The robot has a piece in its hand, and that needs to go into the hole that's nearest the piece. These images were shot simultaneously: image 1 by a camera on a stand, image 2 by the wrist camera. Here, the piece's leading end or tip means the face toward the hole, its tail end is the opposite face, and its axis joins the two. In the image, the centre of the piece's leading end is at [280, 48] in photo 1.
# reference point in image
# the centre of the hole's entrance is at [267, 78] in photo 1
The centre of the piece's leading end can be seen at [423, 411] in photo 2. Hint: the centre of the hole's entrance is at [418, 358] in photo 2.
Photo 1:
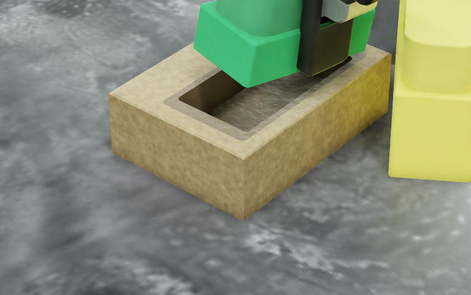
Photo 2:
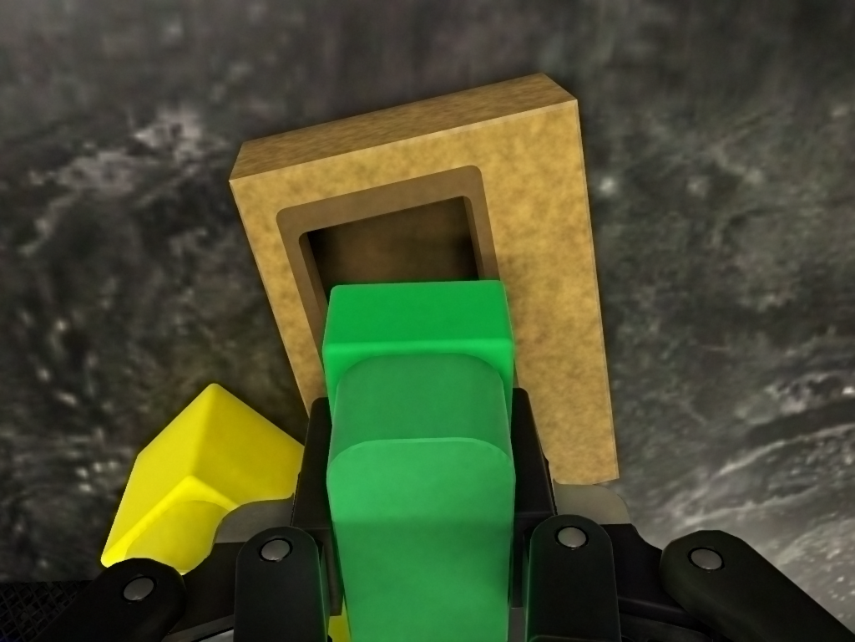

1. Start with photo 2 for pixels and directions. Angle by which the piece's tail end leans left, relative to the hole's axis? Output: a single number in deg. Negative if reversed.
+6.6
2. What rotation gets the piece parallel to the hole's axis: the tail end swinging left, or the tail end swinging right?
Right
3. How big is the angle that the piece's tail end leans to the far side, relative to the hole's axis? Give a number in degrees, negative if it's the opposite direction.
+7.7
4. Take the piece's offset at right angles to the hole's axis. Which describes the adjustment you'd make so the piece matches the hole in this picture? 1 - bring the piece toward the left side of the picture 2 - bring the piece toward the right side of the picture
2
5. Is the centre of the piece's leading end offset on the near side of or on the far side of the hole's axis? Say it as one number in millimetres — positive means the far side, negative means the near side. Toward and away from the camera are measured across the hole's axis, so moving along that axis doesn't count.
+6.4
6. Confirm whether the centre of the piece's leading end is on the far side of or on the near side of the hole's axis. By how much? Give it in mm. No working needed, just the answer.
Far side, 6.4 mm
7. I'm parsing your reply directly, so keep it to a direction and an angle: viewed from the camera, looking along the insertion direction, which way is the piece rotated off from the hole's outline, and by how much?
clockwise 9.3°
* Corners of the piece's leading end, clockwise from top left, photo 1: [191, 47], [311, 12], [366, 50], [246, 89]
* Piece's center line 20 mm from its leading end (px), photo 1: [291, 2]
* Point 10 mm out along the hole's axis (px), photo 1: [267, 55]
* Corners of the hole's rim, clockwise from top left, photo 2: [296, 234], [469, 193], [519, 460], [375, 494]
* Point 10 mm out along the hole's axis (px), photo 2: [423, 382]
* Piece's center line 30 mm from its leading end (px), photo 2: [424, 529]
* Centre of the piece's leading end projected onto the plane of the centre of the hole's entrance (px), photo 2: [418, 384]
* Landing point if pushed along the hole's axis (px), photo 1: [280, 72]
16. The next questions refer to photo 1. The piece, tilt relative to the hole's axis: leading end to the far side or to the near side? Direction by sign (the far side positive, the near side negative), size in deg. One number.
-1.5
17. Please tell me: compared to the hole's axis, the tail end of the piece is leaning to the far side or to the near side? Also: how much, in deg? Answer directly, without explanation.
Far side, 1.5°
